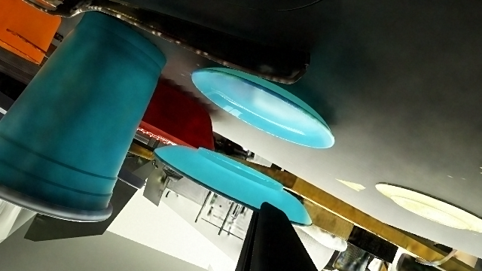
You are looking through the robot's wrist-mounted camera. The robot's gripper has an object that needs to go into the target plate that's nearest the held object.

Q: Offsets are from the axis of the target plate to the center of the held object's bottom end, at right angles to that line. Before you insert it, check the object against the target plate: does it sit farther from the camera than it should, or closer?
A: Closer
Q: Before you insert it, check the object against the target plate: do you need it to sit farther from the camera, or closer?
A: Farther
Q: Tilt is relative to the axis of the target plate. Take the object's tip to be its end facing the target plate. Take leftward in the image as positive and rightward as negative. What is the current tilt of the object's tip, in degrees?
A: 2°
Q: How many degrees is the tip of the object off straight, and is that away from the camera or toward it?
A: 6°, toward the camera
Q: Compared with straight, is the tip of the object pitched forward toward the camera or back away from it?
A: The tip is pitched forward toward the camera.
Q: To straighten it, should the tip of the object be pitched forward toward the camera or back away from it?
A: The tip should be pitched back away from the camera.
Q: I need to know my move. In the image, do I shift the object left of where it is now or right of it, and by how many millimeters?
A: Left of it, 4.2 mm
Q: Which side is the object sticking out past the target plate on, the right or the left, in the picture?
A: right
